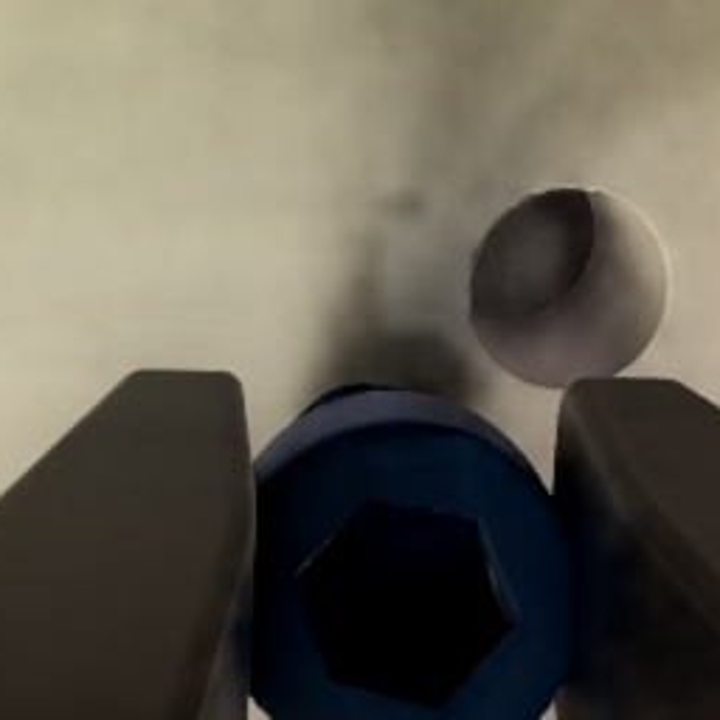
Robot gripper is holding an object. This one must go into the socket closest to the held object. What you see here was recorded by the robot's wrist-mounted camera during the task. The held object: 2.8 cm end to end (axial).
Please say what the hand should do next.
Swing the object's back end 6 degrees to the right and 6 degrees toward the bottom of the picture, pivoting on its leading end. Shift the object 9.3 mm to the right and 7.8 mm toward the top of the picture. Then push it straight in.
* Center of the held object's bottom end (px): (368, 472)
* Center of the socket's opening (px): (568, 288)
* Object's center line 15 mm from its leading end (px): (384, 533)
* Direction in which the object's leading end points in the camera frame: [0.04, 0.03, 1.00]
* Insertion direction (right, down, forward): [-0.07, -0.08, 0.99]
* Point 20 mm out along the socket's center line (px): (685, 395)
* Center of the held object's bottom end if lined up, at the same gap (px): (577, 296)
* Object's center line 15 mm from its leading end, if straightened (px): (427, 574)
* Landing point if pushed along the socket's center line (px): (362, 462)
